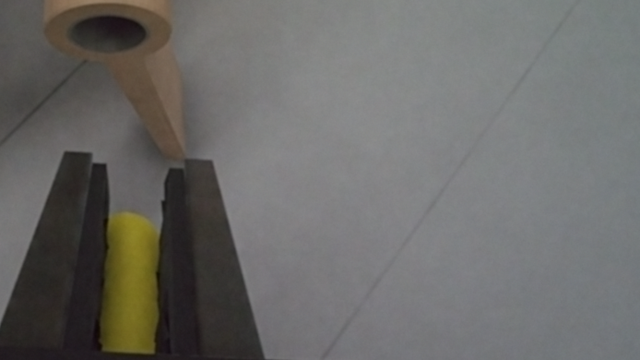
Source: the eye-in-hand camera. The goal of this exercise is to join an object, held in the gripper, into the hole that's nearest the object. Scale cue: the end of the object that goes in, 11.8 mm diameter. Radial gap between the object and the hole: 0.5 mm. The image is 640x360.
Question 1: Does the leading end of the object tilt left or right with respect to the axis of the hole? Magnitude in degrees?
0°
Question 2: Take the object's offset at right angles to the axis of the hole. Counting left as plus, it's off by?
-2.5 mm
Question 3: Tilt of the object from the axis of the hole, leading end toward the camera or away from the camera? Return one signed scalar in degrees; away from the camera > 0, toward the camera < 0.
+8
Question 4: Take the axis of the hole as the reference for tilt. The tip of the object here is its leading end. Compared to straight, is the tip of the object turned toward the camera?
No
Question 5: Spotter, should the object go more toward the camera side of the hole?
Yes
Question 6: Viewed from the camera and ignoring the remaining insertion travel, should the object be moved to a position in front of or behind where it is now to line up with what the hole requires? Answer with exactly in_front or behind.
in_front
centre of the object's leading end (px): (125, 215)
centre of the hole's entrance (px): (108, 34)
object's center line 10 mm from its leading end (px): (126, 280)
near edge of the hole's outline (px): (107, 15)
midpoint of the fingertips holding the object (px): (133, 236)
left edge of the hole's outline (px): (69, 34)
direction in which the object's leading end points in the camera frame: [-0.04, -0.85, 0.53]
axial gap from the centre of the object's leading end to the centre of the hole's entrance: 30.1 mm
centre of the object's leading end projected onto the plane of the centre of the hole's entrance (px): (123, 38)
